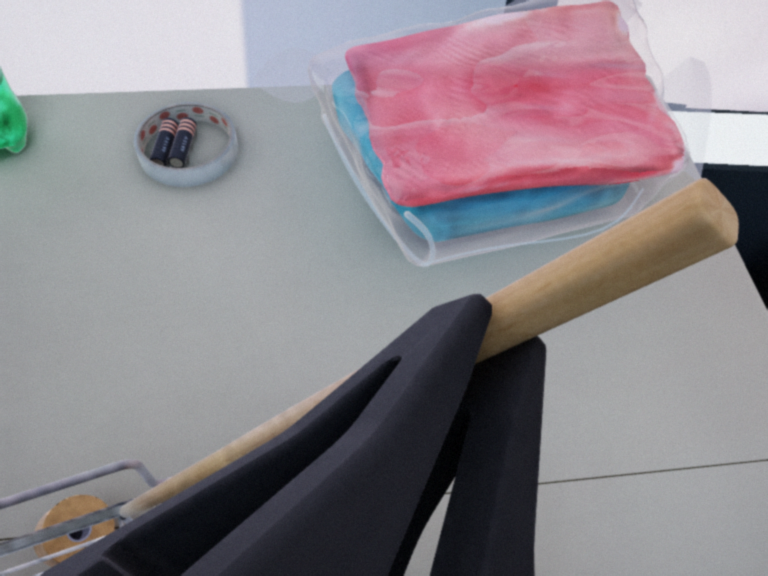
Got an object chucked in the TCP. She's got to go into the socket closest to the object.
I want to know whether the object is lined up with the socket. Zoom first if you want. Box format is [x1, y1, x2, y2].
[40, 466, 150, 576]
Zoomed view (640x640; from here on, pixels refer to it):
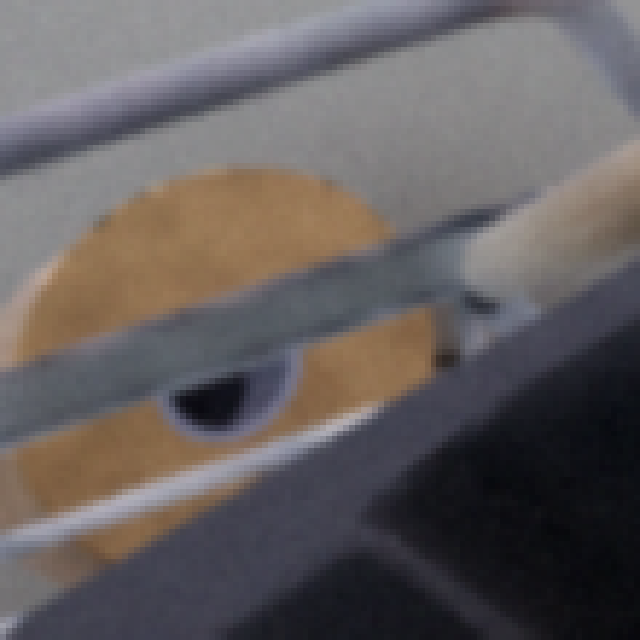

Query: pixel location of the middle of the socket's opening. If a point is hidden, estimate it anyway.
(227, 369)

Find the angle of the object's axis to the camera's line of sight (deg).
17

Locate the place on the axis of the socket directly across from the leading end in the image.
(482, 240)

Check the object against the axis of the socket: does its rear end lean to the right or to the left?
Right

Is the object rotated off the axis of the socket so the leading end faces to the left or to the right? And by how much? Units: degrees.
4° left

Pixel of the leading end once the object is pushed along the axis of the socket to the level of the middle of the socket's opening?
(240, 387)

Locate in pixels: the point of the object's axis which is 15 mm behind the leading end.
(568, 228)

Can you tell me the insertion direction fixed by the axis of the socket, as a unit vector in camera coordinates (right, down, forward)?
[-0.52, 0.37, 0.77]

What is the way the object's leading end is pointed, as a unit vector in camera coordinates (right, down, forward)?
[-0.57, 0.39, 0.72]

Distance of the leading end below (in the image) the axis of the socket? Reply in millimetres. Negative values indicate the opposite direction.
1

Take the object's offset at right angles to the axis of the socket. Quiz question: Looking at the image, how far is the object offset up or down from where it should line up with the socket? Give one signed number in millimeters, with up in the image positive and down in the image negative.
-1 mm

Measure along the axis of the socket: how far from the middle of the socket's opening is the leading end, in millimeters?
Unclear when looking along the axis: probably 90 to 129 mm. A look from the side would settle it.

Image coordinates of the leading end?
(499, 263)
